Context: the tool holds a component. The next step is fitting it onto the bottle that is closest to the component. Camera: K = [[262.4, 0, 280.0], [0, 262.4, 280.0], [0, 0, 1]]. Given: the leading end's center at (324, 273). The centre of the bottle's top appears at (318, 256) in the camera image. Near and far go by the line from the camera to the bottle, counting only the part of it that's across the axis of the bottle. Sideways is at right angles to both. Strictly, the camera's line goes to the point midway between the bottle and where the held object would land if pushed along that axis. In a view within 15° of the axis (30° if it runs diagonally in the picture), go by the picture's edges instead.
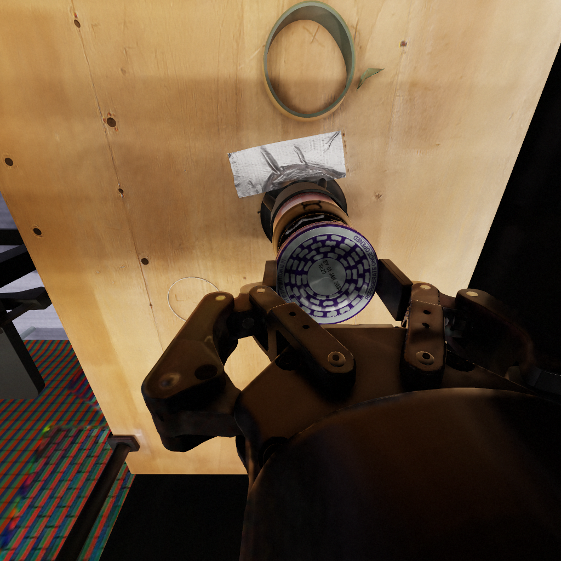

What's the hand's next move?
Swing the component's back end 4° left and 10° away from the camera, pivoting on its leading end. Shift the component 0.0015 m away from the camera. Then guide it straight on.
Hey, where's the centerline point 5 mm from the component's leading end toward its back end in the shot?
(326, 275)
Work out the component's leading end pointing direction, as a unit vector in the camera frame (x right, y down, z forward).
[-0.01, -0.30, 0.96]
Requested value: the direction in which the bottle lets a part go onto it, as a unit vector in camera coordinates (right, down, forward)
[0.00, -0.46, 0.89]
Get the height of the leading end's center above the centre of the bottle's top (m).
0.0332
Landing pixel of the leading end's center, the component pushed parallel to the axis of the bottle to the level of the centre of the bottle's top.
(318, 254)
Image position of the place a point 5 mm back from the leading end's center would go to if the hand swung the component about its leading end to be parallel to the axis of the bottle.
(325, 277)
